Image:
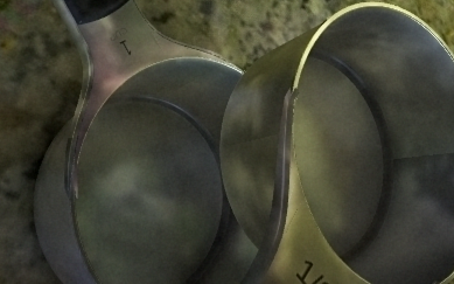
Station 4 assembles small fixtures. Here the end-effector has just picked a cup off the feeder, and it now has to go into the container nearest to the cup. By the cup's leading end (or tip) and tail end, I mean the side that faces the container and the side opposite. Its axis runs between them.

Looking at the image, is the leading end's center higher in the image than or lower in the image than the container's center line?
higher
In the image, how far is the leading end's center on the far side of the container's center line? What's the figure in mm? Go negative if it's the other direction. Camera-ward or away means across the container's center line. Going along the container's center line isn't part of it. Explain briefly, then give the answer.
Leading end at x=311, y=155, container at x=206, y=186
Gap along the axis ≈ 35.8 mm
Pushed straight in, it lands at x=239, y=168
Its miss has a component of 35.2 px away from the camera
Scale that way ≈ 2.57 px/mm
Offset = 35.2 / 2.57 = 13.7 mm
=> +13.7
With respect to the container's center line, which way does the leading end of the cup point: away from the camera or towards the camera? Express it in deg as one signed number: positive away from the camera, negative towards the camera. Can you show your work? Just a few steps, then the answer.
Leading end at x=311, y=155
30 mm back along its center line: x=389, y=143
If it were straight, that would be at x=390, y=140
The difference has a component of 1.8 px towards the camera
At about 2.58 px/mm, that's 1.8 / 2.58 = 0.7 mm
Its tail end leans asin(0.7 / 30) = 1° that way, so its leading end points away from the camera
=> +1
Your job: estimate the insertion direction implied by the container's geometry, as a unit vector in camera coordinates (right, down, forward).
[-0.64, 0.25, 0.73]
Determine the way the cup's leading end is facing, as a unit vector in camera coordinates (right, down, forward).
[-0.62, 0.23, 0.75]
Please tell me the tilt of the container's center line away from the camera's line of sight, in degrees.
32 deg
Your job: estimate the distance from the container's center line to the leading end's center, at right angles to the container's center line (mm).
14.3 mm
